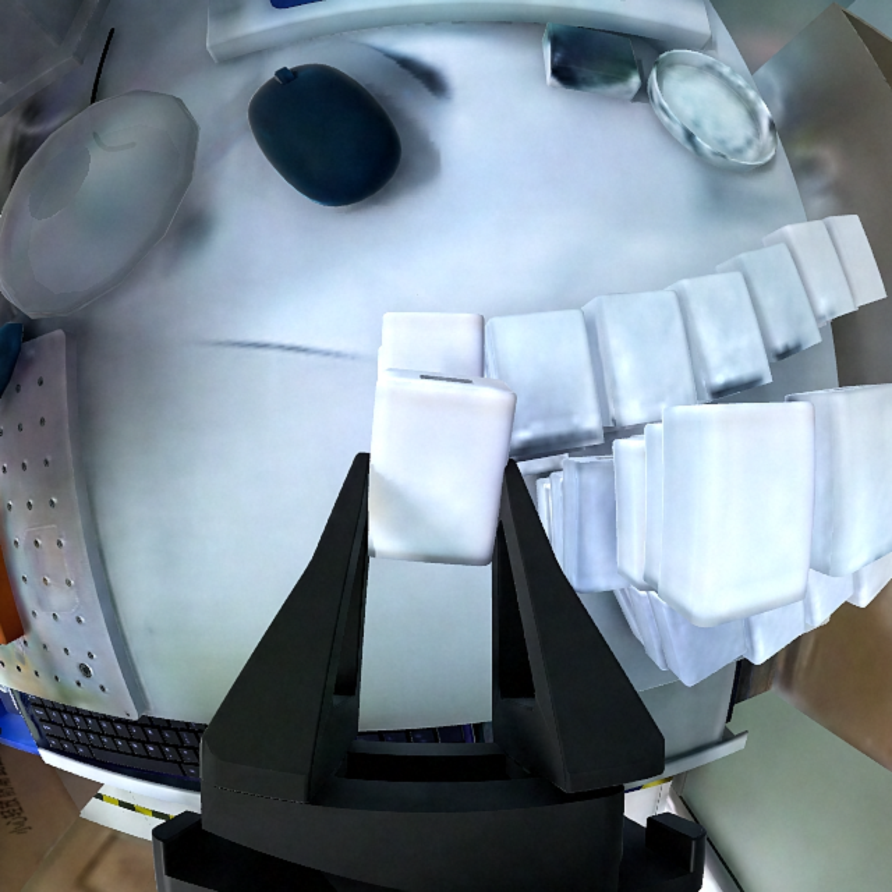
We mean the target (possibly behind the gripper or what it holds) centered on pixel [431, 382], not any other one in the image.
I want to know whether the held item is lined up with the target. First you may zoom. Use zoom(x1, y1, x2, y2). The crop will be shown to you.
zoom(180, 180, 630, 630)
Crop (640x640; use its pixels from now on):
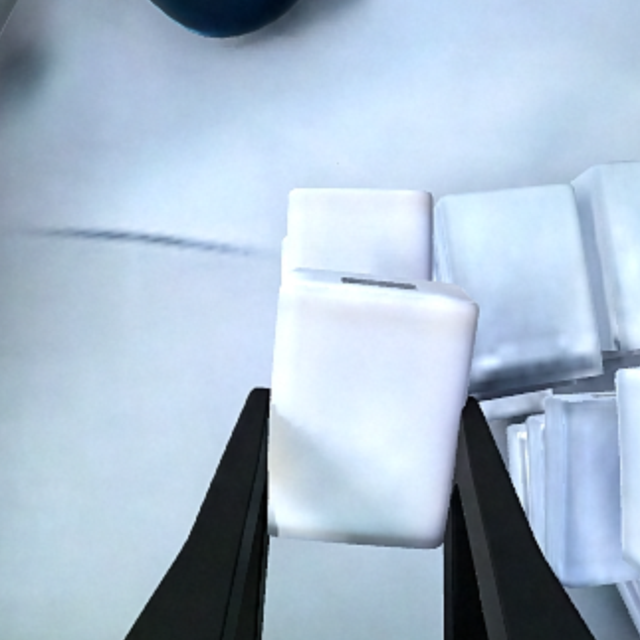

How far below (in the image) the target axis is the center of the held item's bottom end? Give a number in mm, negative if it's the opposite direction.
20.7

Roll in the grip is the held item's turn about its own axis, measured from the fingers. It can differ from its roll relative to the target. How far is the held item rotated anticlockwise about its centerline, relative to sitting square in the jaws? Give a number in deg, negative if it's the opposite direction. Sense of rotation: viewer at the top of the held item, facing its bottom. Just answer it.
-3

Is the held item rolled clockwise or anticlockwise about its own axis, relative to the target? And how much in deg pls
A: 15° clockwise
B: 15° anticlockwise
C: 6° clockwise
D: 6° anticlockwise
C

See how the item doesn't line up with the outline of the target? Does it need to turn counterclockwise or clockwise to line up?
counterclockwise

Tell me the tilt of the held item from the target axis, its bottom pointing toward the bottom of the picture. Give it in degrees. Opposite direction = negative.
-16

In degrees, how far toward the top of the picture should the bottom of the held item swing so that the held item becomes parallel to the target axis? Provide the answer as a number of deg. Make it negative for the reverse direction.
-16

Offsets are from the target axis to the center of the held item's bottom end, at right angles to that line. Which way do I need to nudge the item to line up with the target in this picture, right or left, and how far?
Left, 1.4 mm

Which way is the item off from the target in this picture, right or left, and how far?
Right, 1.4 mm
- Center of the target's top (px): (357, 288)
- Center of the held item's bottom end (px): (363, 386)
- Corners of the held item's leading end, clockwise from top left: (291, 265), (460, 283), (427, 492), (276, 479)
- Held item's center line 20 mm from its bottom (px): (366, 424)
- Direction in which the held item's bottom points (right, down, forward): [-0.04, -0.32, 0.95]
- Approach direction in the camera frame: [-0.03, -0.05, 1.00]
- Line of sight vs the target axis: 5°

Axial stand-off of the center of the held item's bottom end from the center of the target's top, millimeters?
Hard to tell from nearly end-on: about 8 to 23 mm. A look from the side would help.
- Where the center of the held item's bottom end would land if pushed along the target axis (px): (363, 382)
